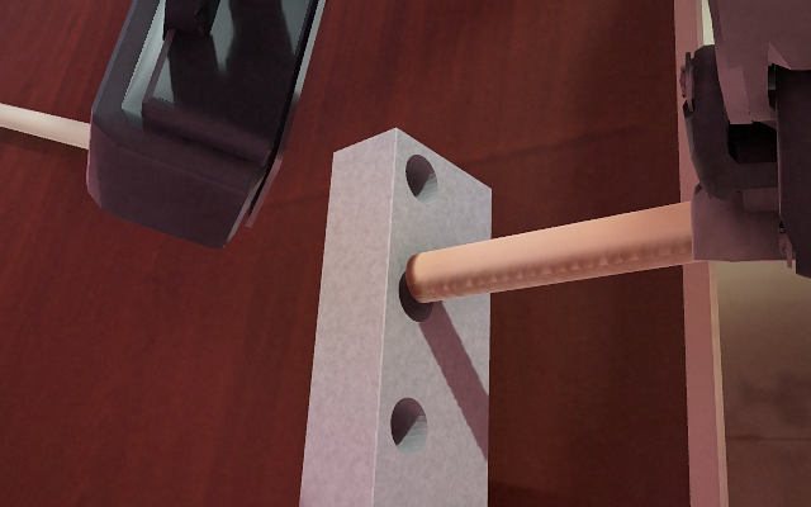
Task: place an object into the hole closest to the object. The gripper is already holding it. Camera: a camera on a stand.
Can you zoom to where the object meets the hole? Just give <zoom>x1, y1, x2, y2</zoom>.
<zoom>340, 150, 550, 360</zoom>
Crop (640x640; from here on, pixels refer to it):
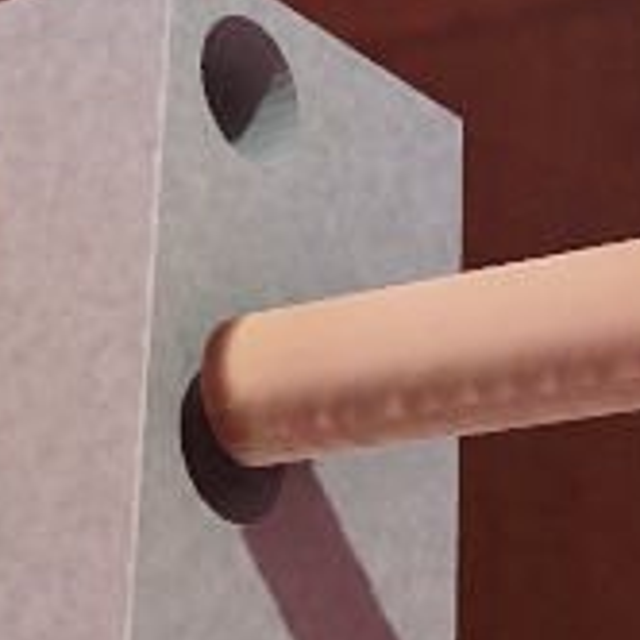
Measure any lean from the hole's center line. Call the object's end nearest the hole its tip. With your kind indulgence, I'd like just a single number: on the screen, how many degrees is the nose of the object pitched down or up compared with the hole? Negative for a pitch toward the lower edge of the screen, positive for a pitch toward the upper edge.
+3°
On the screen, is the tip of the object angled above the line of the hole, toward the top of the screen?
Yes
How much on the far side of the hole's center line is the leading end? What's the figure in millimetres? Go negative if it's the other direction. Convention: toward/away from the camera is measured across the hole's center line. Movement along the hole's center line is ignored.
1
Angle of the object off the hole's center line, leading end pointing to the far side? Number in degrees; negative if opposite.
-3
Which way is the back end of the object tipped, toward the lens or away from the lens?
Away from the lens
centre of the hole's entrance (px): [233, 443]
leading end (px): [246, 391]
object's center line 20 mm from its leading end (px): [412, 363]
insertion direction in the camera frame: [-0.76, 0.21, 0.62]
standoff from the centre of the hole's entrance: 3 mm
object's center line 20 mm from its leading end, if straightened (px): [404, 353]
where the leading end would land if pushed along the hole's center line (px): [226, 396]
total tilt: 4°
